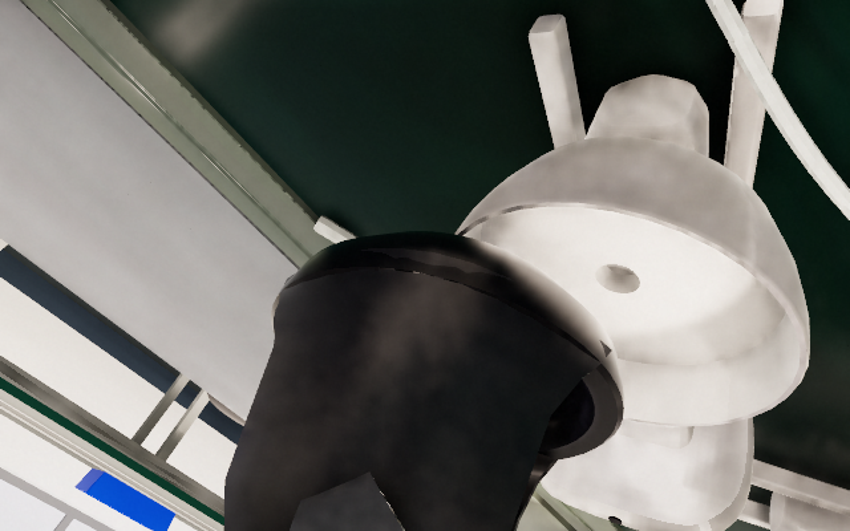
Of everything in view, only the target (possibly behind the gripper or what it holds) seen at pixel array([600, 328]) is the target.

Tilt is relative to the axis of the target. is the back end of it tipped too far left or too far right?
right

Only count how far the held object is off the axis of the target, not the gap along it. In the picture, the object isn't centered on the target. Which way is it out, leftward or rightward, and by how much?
Leftward, 35.0 mm

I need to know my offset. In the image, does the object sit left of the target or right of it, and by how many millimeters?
Left of it, 35.0 mm
